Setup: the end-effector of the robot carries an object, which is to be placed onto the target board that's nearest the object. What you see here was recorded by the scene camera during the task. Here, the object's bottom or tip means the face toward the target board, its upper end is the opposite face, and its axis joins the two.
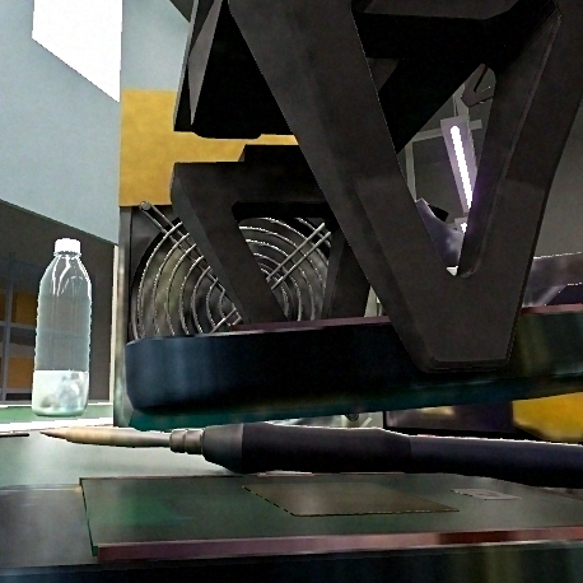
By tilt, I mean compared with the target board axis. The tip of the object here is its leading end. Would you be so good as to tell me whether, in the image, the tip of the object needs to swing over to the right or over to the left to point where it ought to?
It needs to swing 7° over to the left.
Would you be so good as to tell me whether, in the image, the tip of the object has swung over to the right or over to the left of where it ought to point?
It has swung 7° over to the right.
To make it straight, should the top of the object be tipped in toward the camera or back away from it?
It should be tipped 4 degrees in toward the camera.
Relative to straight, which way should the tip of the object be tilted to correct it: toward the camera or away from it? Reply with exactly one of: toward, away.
away
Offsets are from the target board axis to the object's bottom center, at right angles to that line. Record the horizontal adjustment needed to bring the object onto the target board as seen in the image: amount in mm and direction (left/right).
12.0 mm left
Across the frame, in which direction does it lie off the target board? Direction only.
right
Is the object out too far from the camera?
Yes
